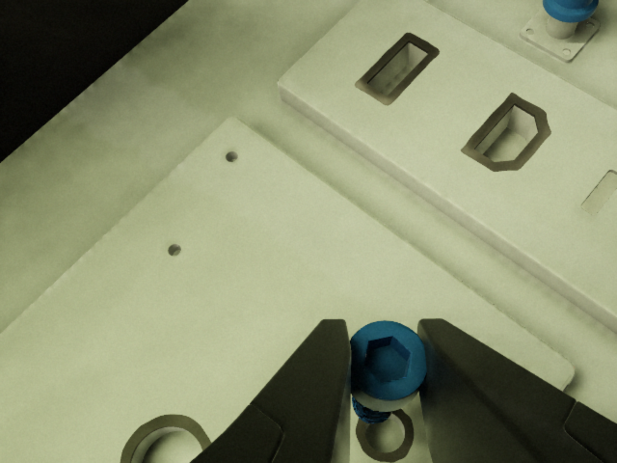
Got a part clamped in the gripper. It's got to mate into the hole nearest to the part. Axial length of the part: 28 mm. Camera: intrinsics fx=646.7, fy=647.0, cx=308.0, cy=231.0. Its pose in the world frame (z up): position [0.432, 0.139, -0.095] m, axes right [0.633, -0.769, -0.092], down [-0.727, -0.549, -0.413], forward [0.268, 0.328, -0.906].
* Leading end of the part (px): x=373, y=402
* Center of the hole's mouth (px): x=384, y=431
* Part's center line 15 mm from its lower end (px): x=379, y=381
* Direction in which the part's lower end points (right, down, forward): [0.01, 0.47, 0.88]
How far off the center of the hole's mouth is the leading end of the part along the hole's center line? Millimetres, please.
Unclear from nearly end-on: about 14 to 31 mm. A look from the side would settle it.
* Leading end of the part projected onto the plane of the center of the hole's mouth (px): x=373, y=418
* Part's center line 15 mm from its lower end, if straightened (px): x=372, y=387
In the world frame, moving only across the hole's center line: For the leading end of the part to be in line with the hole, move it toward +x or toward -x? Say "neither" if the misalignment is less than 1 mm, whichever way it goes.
neither
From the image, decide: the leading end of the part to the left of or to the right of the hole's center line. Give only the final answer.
Left
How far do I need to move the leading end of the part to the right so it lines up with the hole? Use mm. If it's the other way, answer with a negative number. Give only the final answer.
+2
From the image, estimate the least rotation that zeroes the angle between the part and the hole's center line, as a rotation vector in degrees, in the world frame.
[-1, -6, 0]
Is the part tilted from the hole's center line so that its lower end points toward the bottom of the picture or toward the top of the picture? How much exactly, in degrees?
Down, 4°
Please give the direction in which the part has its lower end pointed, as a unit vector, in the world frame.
[-0.10, 0.02, -0.99]
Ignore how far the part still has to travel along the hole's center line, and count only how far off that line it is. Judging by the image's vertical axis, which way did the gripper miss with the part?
Up
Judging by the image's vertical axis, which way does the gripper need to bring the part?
Down
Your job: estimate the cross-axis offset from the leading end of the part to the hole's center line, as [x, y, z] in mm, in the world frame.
[-0.7, -3.8, 0.0]
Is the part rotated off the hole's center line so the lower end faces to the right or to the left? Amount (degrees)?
Left, 5°
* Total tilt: 6°
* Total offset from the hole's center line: 4 mm
